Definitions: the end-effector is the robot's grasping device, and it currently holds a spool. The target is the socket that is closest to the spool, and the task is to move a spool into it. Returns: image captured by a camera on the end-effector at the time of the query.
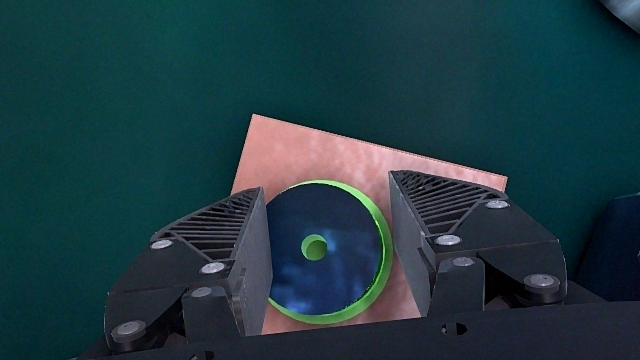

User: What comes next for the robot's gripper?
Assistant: Swing the spool's rear end 8° toward the bottom of the picture, pivoting on its leading end. Then slide it straight in.

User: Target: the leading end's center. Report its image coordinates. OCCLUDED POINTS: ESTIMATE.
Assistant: [318, 252]

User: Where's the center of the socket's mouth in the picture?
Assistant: [320, 251]

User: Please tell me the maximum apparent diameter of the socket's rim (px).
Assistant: 128

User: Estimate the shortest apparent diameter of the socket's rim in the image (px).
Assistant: 126

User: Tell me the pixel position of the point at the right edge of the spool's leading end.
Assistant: [379, 252]

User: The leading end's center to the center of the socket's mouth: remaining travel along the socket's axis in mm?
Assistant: Unclear when looking along the axis: probably 0 to 17 mm. A look from the side would help.

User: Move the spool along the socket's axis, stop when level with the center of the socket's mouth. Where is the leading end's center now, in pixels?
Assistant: [319, 251]

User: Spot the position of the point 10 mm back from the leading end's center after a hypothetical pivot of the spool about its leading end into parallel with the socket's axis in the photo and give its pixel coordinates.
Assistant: [316, 253]

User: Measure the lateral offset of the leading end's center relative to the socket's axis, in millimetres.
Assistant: 0.6
